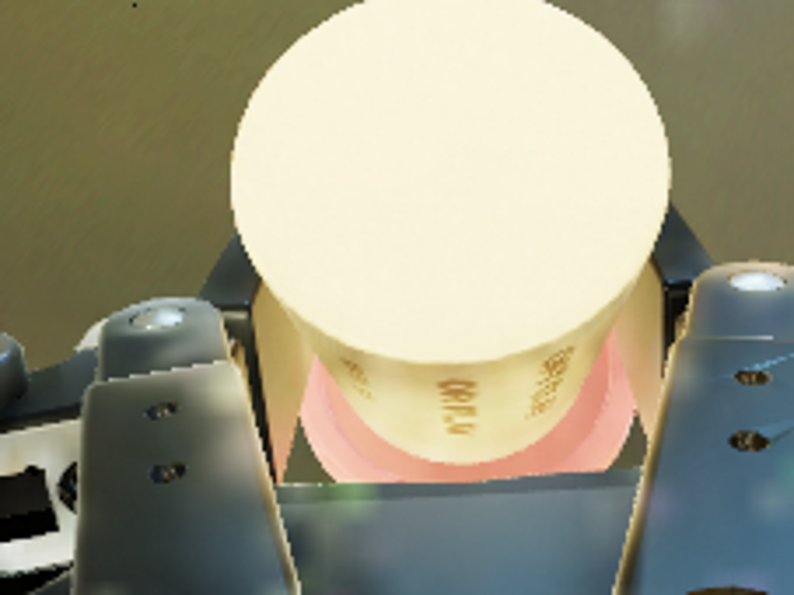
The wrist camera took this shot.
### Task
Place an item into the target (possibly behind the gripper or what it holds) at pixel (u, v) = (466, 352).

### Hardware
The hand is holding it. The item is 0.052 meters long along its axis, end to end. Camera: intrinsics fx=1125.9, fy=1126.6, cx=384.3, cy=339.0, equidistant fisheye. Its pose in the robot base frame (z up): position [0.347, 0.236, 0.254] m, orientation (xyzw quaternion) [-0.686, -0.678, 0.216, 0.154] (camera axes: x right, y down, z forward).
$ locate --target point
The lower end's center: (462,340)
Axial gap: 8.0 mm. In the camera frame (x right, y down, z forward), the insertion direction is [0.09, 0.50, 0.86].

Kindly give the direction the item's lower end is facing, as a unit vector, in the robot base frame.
[-0.15, 0.00, -0.99]
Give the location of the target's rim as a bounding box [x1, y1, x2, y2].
[317, 231, 614, 490]
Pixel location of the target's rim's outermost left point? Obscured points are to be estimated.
(317,360)
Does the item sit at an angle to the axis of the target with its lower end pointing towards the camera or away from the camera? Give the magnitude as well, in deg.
9° away
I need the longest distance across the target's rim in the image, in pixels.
298
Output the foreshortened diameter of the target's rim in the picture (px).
258
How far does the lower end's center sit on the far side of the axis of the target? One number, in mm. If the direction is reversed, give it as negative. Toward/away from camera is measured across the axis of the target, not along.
-2.5
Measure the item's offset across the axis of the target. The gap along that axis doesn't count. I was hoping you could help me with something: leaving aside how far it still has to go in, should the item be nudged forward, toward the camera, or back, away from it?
back
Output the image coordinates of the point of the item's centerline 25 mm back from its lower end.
(456,267)
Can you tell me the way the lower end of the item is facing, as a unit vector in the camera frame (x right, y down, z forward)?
[0.09, 0.37, 0.93]
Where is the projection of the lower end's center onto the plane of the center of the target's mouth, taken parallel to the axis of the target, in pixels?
(463,367)
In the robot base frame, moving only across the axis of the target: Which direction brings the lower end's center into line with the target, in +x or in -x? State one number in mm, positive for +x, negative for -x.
-2.5
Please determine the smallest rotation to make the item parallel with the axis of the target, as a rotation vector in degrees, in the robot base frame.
[0, -9, 0]
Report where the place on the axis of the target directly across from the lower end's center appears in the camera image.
(464,325)
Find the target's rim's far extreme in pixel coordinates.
(459,230)
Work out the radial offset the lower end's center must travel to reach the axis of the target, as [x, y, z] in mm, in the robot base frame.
[-2.5, 0.4, 0.0]
